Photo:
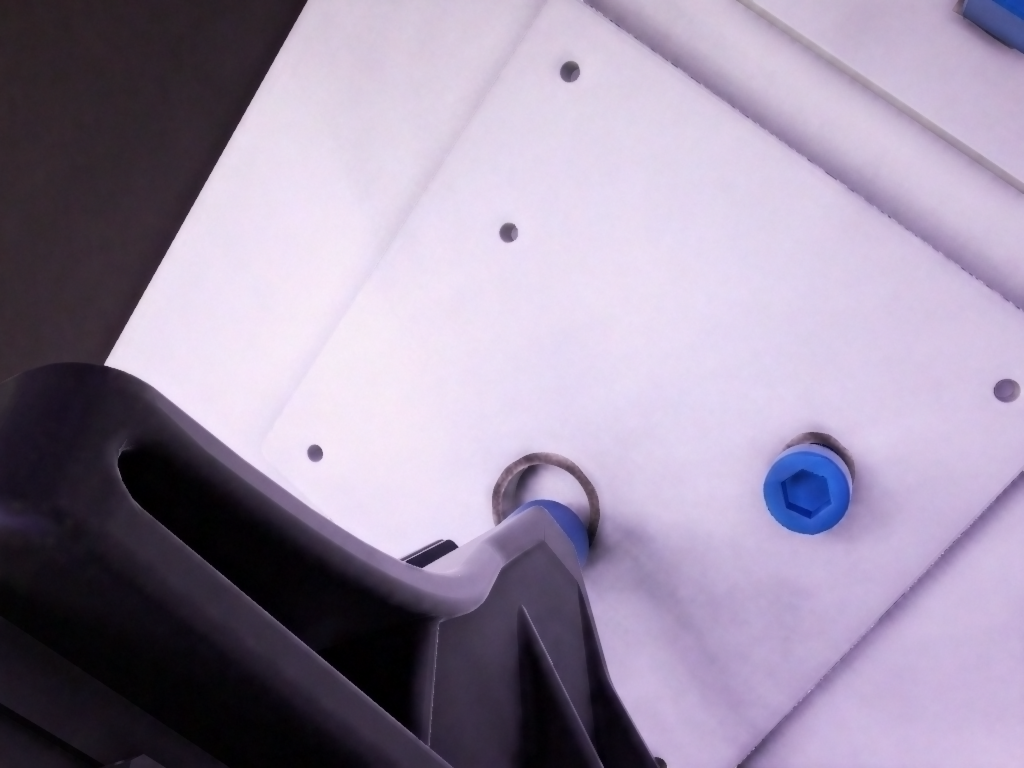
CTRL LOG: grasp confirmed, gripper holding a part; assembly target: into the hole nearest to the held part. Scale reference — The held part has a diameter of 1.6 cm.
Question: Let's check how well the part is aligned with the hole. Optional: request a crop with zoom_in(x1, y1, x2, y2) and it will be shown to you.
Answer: zoom_in(440, 420, 670, 650)
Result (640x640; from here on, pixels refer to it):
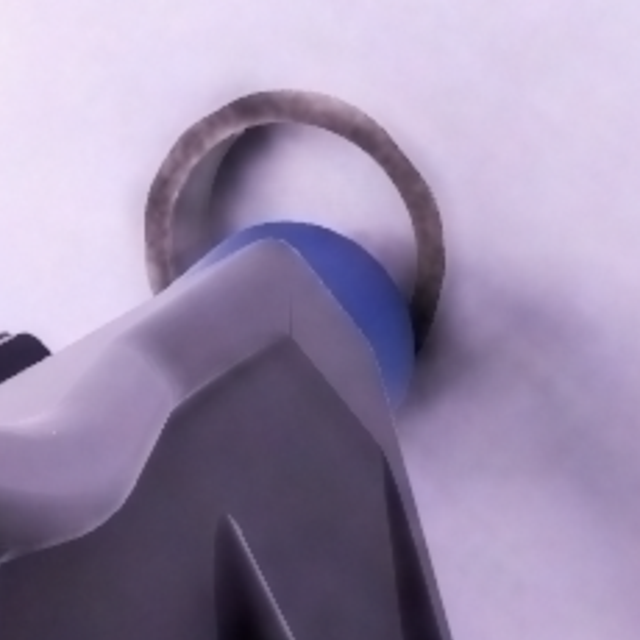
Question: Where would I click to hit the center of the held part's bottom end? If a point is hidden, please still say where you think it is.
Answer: (297,337)
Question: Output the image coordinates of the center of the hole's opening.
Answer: (290,251)
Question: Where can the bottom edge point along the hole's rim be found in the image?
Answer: (290,380)
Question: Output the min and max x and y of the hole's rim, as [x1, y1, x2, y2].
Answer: [170, 122, 417, 380]
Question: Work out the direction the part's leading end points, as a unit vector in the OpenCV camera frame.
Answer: [0.30, -0.12, 0.95]
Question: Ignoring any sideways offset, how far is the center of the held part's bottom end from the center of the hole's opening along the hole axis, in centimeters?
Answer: 0.29 cm
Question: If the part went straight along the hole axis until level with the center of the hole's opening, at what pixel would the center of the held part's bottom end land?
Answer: (311,326)
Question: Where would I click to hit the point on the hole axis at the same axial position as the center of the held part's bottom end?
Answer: (276,261)
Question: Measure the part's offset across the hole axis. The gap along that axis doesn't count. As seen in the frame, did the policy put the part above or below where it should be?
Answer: Below
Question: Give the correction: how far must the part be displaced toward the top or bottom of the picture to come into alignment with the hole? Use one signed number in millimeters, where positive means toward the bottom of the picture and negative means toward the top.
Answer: -5.0 mm
